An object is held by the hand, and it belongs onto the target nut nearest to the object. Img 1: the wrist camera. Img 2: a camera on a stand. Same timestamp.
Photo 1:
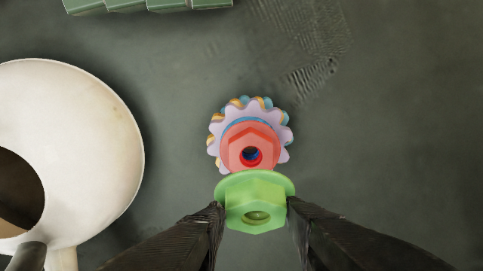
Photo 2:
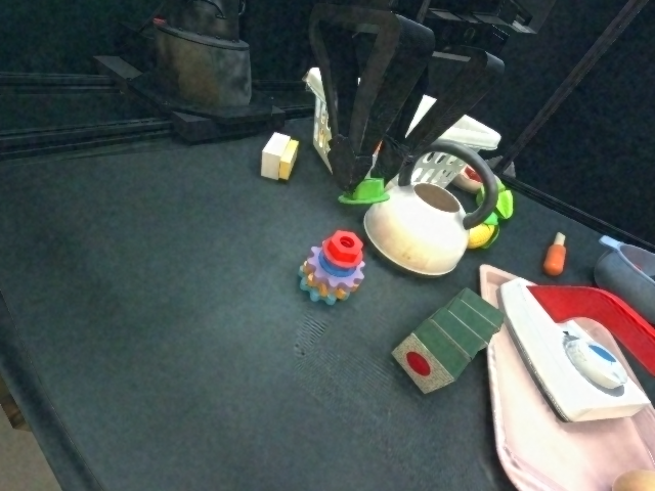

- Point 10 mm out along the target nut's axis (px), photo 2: [351, 232]
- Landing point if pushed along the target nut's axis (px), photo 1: [250, 160]
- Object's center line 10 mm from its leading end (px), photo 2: [363, 184]
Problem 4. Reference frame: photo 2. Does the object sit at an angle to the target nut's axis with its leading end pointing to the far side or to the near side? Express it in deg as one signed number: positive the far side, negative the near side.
-19.1
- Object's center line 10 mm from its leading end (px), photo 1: [255, 212]
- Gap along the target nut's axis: 39 mm
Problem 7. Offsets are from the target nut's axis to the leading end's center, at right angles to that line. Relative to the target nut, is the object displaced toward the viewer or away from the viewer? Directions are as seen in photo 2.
Away from the viewer
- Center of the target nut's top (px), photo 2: [347, 241]
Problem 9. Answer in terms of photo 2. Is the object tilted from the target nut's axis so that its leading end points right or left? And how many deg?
Right, 24.0 degrees
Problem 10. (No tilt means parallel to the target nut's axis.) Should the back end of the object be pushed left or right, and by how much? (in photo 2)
Right, 24.0°
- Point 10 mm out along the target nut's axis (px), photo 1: [251, 163]
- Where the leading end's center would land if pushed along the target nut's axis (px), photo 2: [346, 239]
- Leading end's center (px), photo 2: [363, 199]
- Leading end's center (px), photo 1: [254, 192]
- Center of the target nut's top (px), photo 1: [250, 157]
